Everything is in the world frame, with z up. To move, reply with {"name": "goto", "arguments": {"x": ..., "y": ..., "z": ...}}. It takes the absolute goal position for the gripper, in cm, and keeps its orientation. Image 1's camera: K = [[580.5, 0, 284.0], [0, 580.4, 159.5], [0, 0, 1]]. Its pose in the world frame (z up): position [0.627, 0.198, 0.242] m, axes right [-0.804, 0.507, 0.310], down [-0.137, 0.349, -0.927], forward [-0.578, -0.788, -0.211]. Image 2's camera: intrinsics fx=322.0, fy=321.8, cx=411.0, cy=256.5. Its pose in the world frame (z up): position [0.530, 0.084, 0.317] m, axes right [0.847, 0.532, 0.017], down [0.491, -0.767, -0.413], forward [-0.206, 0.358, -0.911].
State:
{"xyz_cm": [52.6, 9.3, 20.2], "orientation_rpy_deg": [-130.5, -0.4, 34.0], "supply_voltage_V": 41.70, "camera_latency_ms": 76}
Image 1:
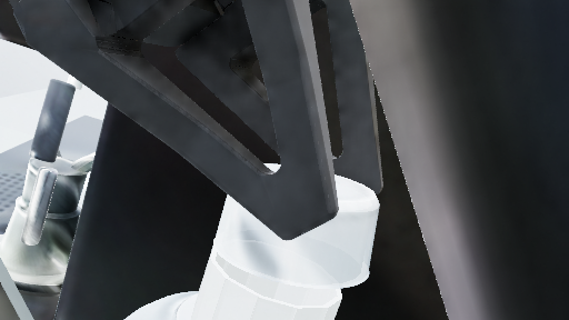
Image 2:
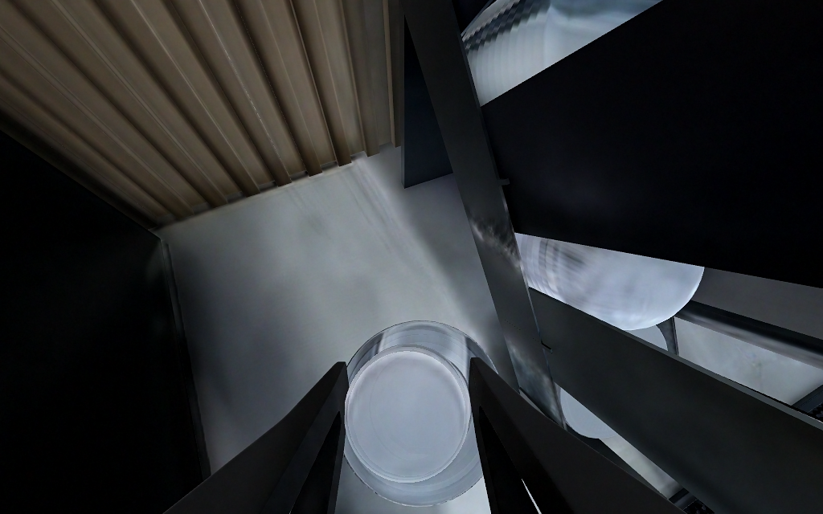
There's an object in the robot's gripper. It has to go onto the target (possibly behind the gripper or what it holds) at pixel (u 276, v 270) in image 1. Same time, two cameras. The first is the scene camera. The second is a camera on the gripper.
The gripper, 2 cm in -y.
{"name": "goto", "arguments": {"x": 52.6, "y": 7.3, "z": 20.2}}
